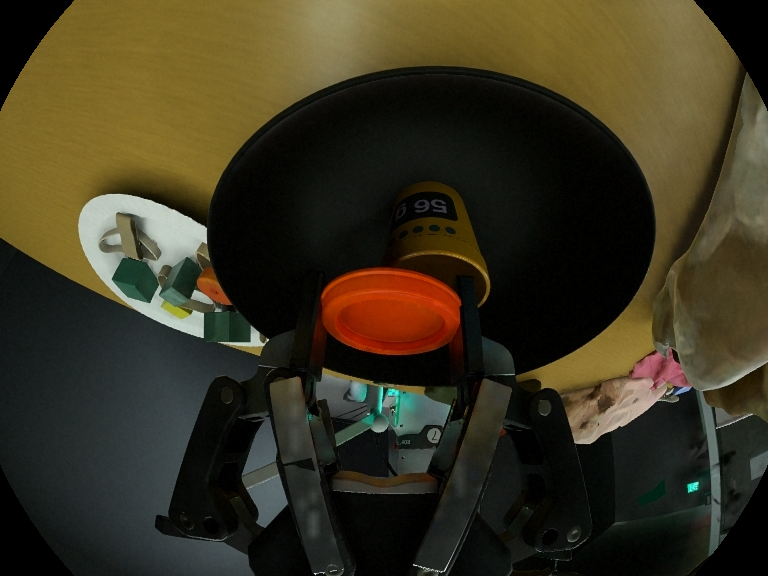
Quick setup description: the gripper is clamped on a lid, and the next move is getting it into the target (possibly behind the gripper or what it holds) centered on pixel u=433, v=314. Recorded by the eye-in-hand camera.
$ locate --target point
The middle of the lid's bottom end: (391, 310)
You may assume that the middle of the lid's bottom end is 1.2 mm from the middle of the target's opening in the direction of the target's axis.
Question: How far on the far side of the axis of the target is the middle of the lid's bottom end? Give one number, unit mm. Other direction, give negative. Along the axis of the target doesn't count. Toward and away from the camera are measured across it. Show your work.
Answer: Leading end at (391, 310), target at (433, 314)
Gap along the axis ≈ 1.2 mm
Pushed straight in, it lands at (391, 307)
Its miss has a component of 5.6 px towards the camera
Scale that way ≈ 1.37 px/mm
Offset = 5.6 / 1.37 = 4.1 mm
Answer: -4.1
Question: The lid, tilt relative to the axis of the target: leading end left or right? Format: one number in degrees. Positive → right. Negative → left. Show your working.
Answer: Leading end at (391, 310)
10 mm back along its center line: (389, 334)
If it were straight, that would be at (389, 334)
The difference has a component of 0.1 px right
At about 2.84 px/mm, that's 0.1 / 2.84 = 0.0 mm
Its rear end leans asin(0.0 / 10) = 0° that way
Answer: 0
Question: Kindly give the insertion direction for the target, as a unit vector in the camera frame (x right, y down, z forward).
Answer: [0.08, -0.81, 0.58]
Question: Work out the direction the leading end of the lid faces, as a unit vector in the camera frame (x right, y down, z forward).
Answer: [0.07, -0.81, 0.58]
